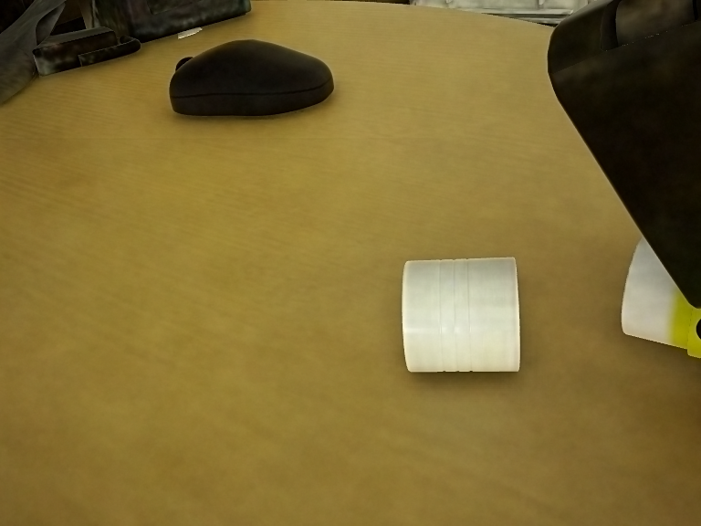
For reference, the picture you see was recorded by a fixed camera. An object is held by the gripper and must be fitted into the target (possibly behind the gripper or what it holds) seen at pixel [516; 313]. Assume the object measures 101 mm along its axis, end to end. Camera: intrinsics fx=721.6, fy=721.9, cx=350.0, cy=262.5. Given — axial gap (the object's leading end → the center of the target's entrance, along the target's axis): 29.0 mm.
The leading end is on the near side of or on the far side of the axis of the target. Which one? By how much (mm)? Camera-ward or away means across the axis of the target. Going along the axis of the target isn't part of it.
Can't tell exactly from this view: somewhere between 12.0 mm to the near side and 9.0 mm to the far side. I'd look again from closer, or from another side.
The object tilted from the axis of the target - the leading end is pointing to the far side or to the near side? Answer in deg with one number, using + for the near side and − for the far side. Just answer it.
-22.3
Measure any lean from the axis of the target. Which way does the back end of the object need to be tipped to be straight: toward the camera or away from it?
The back end needs to be tipped away from the camera.
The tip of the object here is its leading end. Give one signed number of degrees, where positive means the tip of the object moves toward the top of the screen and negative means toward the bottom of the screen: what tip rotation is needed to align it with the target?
-14.4
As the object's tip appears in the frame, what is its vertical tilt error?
Tip tilted up
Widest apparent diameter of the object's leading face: 109 px
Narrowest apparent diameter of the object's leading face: 22 px
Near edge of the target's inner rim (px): (519, 314)
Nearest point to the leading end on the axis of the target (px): (634, 311)
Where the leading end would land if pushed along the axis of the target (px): (516, 284)
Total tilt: 26.3°
